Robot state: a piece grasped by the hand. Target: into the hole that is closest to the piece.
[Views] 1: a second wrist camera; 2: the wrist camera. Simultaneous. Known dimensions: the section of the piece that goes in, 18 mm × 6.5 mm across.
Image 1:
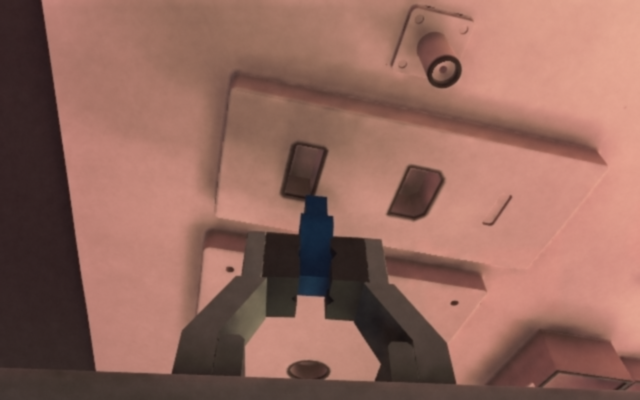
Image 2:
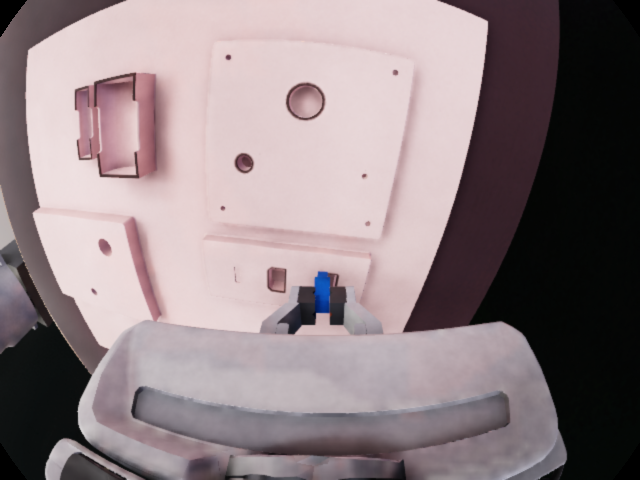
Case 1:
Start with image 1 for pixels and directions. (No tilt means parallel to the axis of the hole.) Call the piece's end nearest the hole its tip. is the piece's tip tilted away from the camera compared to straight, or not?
no
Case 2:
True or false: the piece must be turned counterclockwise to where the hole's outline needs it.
False
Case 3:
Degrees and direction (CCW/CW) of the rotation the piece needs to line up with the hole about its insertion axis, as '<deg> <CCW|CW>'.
8 CW
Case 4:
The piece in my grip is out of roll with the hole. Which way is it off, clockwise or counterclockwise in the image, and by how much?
Counterclockwise, by 8°.
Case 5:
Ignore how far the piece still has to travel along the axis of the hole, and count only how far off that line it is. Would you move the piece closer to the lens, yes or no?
Yes
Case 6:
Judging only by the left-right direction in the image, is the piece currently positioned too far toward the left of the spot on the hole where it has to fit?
No
